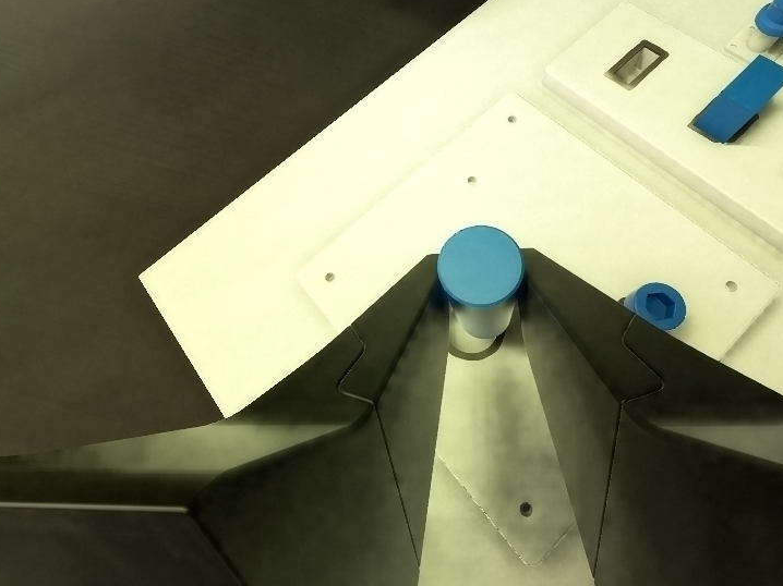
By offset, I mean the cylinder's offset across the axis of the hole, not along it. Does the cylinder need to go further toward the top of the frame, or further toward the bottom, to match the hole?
Further toward the bottom

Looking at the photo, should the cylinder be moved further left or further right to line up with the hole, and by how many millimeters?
Further left, 4.0 mm

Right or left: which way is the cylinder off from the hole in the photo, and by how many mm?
Right, 4.0 mm

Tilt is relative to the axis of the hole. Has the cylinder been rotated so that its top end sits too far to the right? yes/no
no
